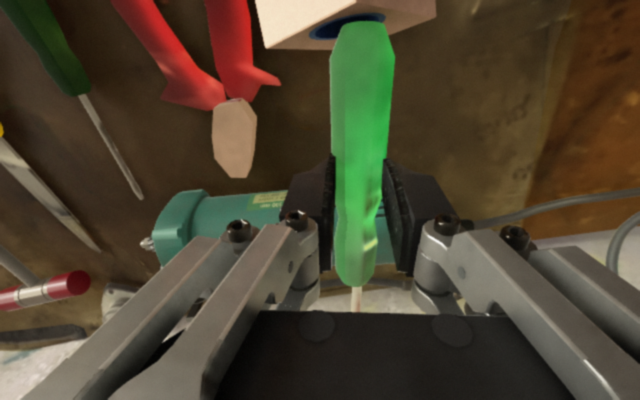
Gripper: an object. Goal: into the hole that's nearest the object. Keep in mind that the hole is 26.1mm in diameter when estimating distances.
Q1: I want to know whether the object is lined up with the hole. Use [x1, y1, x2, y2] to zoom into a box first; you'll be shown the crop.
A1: [160, 0, 530, 370]
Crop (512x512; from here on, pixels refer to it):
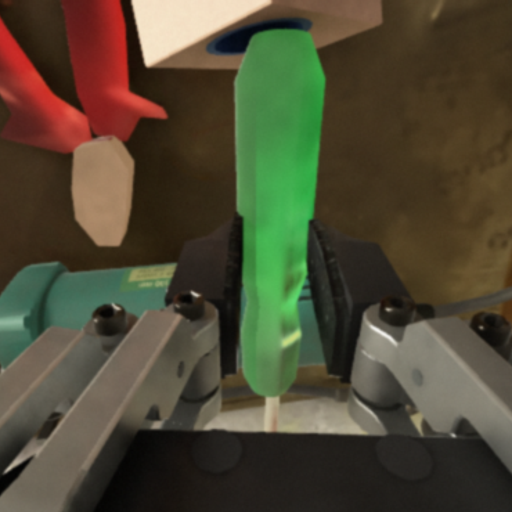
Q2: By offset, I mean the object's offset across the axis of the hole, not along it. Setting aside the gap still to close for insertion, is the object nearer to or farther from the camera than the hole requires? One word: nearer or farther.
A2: nearer
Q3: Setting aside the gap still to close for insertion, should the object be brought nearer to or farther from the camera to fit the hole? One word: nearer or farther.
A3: farther
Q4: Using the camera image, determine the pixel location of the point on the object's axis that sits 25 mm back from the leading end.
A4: (277, 134)
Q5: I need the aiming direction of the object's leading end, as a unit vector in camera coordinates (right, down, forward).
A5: [0.00, -0.95, -0.30]
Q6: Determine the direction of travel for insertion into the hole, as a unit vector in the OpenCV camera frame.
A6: [-0.18, -0.95, -0.27]
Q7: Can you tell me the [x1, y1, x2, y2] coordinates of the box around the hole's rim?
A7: [214, 21, 303, 53]
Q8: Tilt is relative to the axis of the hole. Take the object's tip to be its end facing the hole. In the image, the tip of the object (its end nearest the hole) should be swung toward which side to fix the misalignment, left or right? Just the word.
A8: left
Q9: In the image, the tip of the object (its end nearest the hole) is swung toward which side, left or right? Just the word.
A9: right
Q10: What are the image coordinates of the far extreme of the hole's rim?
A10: (260, 49)
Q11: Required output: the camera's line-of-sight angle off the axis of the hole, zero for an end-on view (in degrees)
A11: 77 deg
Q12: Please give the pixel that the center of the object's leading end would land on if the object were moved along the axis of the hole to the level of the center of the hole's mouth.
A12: (279, 25)
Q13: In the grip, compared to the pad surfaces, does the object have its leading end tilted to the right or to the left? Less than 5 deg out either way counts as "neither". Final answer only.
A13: neither
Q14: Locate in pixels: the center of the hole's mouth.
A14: (258, 38)
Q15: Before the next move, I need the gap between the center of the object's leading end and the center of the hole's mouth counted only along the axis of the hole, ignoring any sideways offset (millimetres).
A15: 2.9 mm
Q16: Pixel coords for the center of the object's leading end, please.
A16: (280, 36)
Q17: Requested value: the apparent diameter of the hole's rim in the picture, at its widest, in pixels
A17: 91 px
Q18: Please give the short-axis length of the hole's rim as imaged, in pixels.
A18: 24 px
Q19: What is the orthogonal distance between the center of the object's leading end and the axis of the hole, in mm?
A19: 10.4 mm
